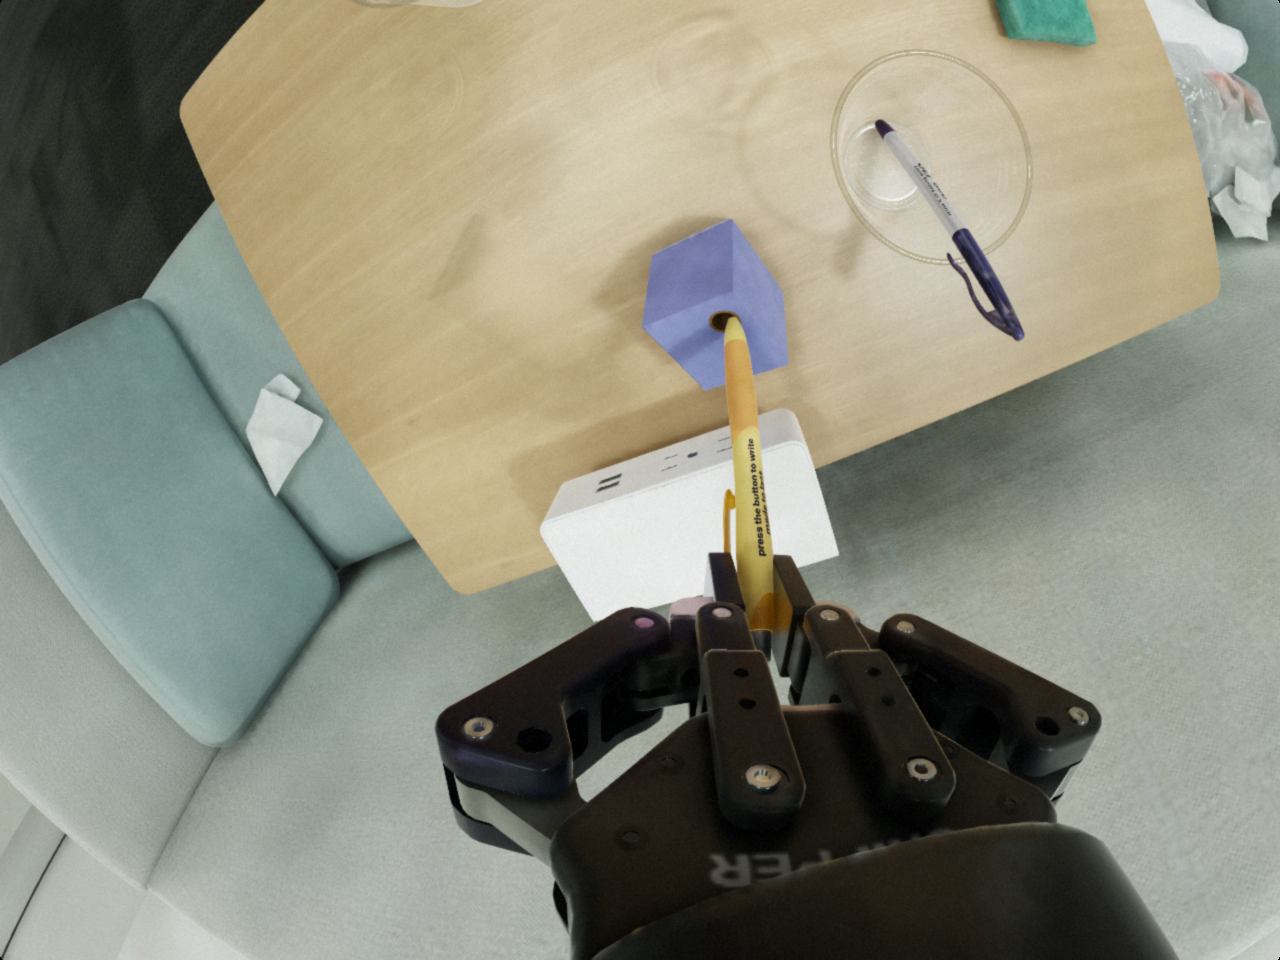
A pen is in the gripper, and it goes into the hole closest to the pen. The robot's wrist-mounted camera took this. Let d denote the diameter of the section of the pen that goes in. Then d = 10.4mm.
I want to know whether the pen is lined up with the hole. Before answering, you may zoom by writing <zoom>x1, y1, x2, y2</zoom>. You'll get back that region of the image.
<zoom>690, 260, 820, 390</zoom>
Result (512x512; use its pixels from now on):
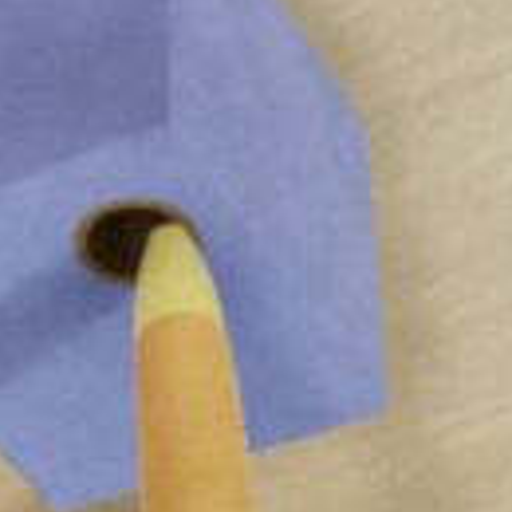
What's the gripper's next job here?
Swing the pen's rear end 5 degrees left and 4 degrees away from the camera, pivoting on its leading end. Shift the pen 3 mm left and 3 mm away from the camera. Then slide it straight in.
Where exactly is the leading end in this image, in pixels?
(168, 235)
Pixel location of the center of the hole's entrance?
(137, 243)
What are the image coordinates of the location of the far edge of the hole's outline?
(137, 278)
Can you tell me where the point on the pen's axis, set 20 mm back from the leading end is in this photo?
(184, 370)
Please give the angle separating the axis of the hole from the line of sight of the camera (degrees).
46
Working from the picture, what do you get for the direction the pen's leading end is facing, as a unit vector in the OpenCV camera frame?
[0.03, -0.86, 0.51]
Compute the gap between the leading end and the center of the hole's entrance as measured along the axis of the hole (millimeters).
2
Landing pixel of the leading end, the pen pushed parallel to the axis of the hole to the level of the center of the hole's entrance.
(168, 225)
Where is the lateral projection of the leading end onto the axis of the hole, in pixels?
(136, 253)
